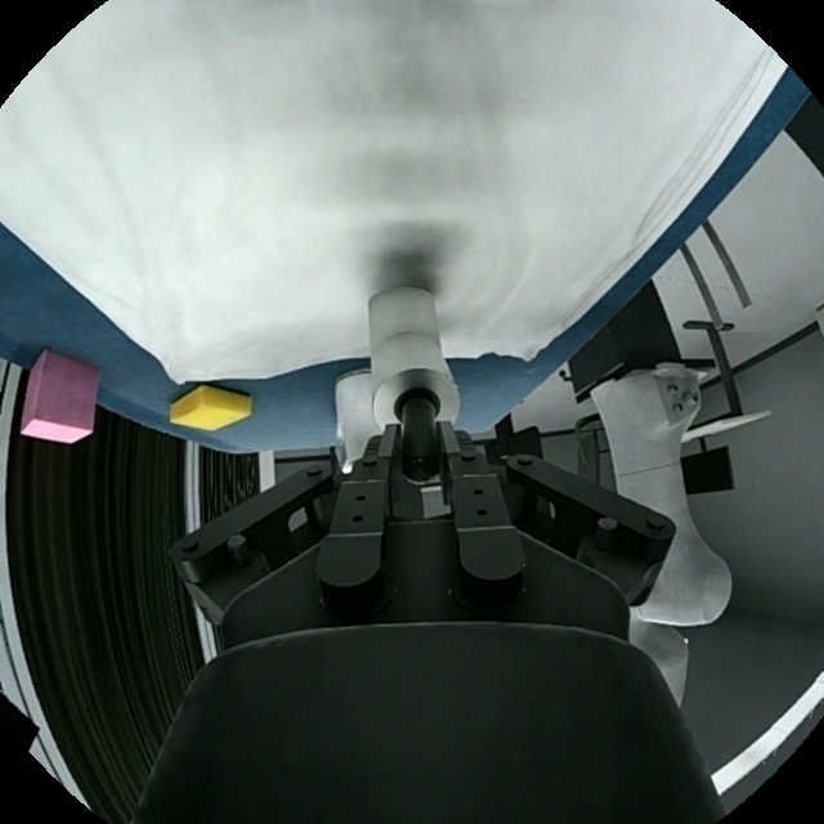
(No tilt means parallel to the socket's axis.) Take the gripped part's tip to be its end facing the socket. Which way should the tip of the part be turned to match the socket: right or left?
Left
